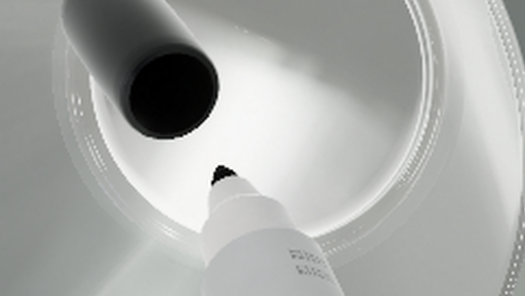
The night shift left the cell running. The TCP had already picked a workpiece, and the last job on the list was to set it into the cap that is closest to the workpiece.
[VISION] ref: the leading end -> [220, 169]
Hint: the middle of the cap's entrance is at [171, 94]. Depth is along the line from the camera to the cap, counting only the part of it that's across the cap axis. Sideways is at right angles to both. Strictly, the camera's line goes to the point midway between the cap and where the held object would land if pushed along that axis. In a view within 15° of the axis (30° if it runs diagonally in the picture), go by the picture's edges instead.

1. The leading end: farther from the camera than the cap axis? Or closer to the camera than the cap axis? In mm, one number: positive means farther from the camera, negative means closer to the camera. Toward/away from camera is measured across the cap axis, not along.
4.7
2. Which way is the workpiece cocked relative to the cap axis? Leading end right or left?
right
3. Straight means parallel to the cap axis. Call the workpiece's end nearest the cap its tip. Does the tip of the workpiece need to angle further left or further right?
Further left
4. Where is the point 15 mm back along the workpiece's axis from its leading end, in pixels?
[246, 233]
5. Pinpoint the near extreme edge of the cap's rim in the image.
[147, 62]
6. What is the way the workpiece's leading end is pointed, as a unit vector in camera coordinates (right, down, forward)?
[-0.24, -0.56, 0.79]
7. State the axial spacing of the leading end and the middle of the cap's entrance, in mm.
16.7
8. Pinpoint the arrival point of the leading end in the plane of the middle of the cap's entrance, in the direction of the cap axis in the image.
[182, 119]
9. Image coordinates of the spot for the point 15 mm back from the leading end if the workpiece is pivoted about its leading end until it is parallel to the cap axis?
[261, 223]
